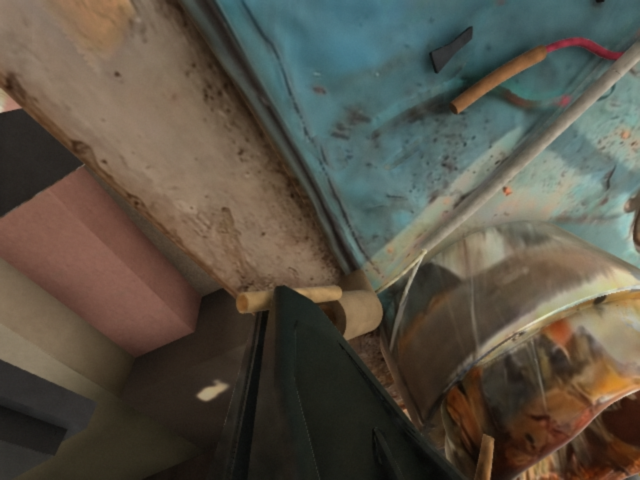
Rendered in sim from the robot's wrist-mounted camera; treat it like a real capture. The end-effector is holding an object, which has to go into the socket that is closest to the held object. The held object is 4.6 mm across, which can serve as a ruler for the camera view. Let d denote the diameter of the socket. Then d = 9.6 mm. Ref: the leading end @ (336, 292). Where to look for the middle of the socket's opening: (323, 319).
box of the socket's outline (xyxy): [312, 305, 336, 334]
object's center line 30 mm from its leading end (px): (263, 300)
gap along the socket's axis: 1.6 mm
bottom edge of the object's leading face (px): (337, 299)
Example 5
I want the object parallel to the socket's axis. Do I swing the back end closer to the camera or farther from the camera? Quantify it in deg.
closer, 5 degrees
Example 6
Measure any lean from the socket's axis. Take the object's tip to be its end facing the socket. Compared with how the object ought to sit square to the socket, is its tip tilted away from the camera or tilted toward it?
Toward it
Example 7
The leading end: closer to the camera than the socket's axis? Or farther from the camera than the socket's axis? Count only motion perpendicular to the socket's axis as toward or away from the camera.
closer
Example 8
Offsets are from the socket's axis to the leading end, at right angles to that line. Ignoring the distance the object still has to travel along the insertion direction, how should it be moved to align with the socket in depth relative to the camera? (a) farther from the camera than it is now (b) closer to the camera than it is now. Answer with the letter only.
a
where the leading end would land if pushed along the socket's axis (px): (338, 292)
